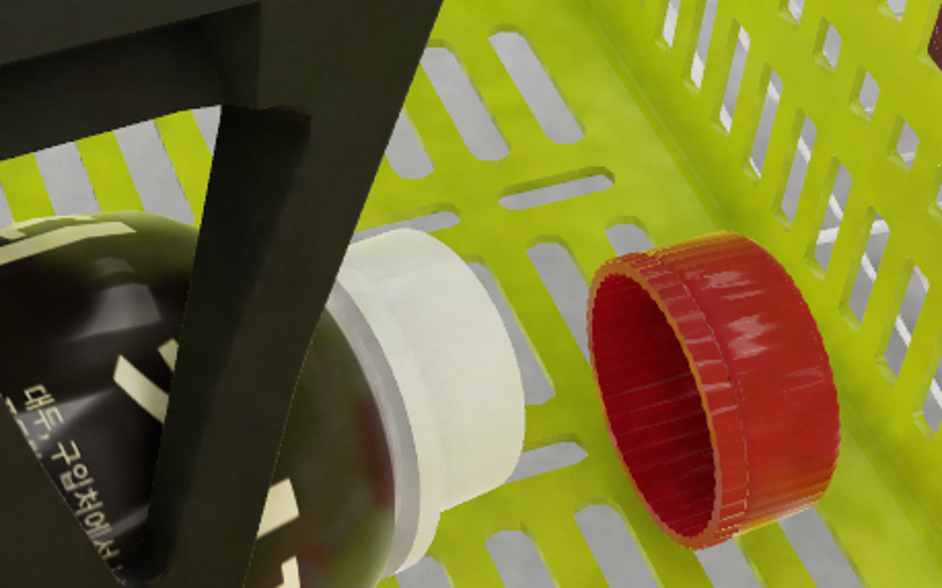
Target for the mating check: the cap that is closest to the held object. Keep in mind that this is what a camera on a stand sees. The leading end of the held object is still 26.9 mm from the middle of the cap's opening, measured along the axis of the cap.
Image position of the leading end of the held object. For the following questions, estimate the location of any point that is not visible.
[438, 361]
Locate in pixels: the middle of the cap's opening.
[650, 405]
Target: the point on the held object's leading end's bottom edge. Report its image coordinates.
[488, 490]
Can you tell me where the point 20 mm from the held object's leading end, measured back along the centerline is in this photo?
[301, 415]
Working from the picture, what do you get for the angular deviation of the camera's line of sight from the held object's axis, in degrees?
60
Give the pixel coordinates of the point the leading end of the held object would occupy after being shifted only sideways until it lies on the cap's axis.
[459, 467]
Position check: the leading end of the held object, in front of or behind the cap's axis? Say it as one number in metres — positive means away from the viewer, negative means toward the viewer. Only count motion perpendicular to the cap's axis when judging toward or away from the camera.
-0.0057
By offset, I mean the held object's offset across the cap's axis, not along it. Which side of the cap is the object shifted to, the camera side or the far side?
The camera side, 5.7 mm.
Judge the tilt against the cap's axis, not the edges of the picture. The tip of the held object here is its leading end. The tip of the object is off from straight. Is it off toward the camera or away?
away
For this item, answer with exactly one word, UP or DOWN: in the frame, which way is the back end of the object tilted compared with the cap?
DOWN
